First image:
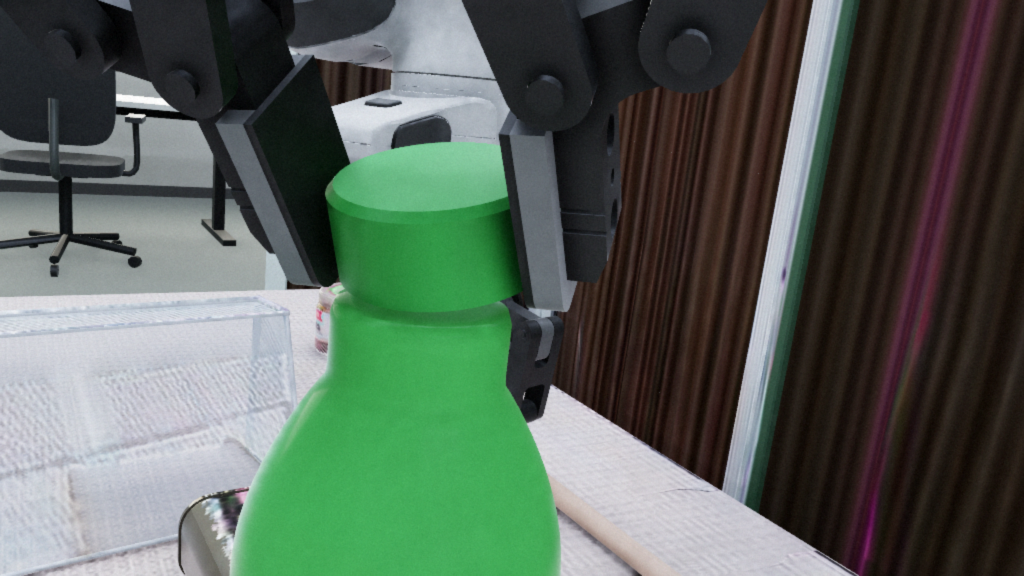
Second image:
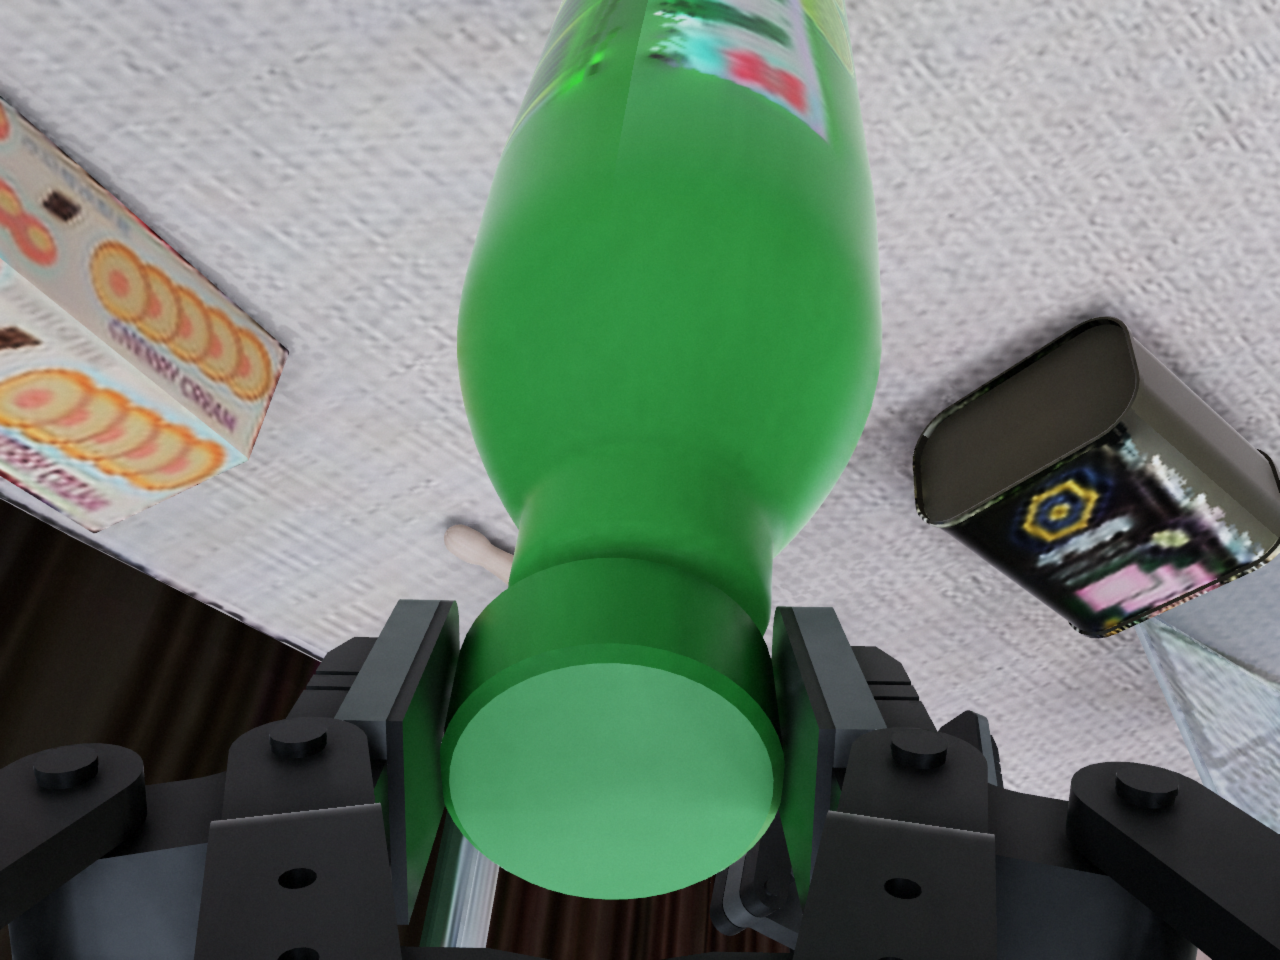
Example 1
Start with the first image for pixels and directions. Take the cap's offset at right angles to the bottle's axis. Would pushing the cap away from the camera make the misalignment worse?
Yes
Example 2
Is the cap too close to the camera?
No.
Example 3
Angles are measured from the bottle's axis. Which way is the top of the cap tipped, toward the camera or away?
toward
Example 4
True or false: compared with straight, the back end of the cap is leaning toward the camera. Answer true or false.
true
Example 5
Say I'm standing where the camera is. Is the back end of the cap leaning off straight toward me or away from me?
Toward
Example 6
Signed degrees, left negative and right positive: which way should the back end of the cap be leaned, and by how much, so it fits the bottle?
+10°
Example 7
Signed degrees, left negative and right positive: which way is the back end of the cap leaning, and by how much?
-10°
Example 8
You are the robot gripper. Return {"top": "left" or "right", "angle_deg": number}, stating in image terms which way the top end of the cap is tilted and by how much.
{"top": "left", "angle_deg": 10}
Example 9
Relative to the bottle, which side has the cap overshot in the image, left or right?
Right
